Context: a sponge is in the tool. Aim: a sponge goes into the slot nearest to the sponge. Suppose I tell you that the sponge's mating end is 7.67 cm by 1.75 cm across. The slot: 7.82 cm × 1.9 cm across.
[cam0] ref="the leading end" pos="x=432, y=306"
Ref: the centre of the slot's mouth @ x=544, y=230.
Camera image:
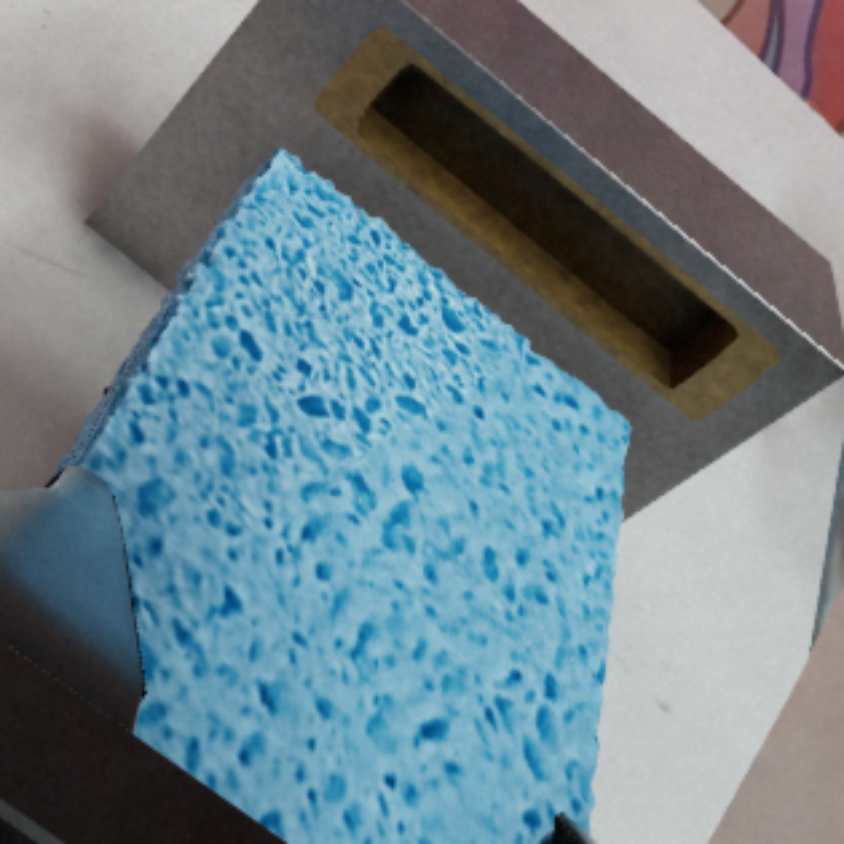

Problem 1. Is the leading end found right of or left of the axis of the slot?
left

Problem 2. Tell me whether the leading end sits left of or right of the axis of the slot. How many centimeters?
left, 1.5 cm

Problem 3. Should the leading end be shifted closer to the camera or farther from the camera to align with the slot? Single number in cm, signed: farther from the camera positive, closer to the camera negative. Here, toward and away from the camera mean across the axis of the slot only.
-0.6

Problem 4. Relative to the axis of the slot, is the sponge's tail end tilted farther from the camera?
yes

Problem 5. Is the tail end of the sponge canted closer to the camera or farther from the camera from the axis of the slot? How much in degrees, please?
farther, 4°

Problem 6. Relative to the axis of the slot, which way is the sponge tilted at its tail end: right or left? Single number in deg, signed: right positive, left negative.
0
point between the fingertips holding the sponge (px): x=299, y=674
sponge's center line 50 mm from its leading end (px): x=353, y=544
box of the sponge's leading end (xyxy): [238, 144, 626, 455]
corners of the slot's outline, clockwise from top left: x=410, y=57, x=746, y=336, x=669, y=391, x=347, y=127
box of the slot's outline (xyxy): [347, 57, 746, 391]
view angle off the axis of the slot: 32°
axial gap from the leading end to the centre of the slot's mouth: 2.3 cm
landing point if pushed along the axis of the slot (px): x=457, y=235
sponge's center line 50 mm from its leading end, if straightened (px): x=357, y=526
